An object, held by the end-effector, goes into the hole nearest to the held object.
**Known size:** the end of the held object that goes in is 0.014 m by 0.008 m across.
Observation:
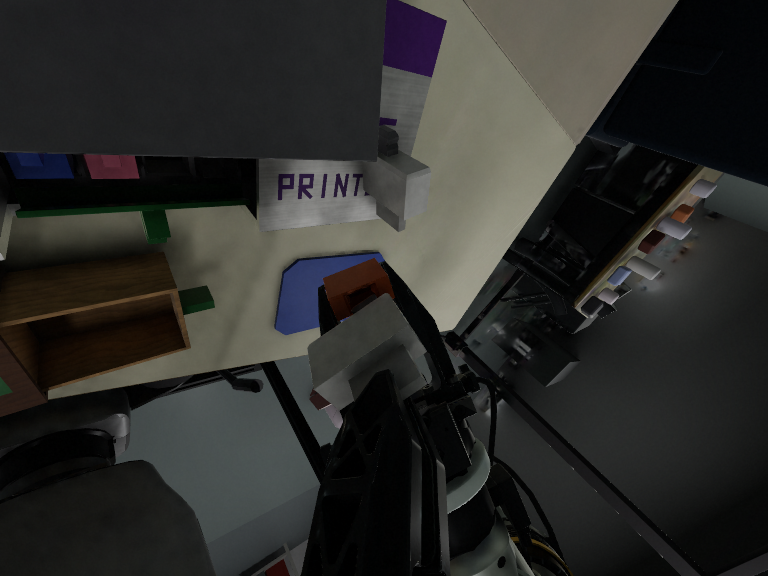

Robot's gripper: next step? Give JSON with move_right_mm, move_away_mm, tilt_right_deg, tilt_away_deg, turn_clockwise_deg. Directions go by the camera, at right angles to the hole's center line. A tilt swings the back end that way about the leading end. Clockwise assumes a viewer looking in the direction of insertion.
{"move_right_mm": 0.1, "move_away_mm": -2.3, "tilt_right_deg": -1, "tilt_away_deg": -6, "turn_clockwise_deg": 14}
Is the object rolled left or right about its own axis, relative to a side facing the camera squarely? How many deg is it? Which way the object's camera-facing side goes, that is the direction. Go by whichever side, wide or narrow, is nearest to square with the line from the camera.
left, 10°
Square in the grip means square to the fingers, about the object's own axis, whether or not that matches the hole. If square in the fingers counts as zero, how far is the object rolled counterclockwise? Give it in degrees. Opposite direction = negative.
-1
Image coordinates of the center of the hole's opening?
[362, 298]
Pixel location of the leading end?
[365, 304]
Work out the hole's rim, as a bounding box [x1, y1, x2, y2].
[344, 284, 380, 312]
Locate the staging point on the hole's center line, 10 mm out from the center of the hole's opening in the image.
[366, 307]
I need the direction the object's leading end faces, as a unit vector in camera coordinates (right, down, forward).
[-0.30, -0.47, 0.83]
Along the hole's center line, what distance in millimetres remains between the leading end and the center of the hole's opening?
2.1 mm
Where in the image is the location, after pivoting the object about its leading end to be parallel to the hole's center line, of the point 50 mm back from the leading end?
[391, 364]
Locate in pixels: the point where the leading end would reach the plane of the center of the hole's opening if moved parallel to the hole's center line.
[364, 302]
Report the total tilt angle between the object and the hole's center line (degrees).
7°
